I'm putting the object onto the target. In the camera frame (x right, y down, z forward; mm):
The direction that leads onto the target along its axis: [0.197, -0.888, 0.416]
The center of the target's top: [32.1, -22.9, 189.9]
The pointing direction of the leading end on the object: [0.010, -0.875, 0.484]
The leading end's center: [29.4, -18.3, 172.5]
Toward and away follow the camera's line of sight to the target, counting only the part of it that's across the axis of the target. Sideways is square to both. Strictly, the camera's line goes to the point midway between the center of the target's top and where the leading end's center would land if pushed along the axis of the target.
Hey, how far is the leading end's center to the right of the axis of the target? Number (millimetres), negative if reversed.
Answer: 1
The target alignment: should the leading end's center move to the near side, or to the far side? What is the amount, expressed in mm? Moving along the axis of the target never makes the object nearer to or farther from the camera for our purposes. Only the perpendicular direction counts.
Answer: far side, 14 mm
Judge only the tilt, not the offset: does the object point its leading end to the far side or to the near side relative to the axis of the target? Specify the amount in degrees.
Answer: far side, 3°
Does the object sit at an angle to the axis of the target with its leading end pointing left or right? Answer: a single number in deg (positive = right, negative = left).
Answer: -11
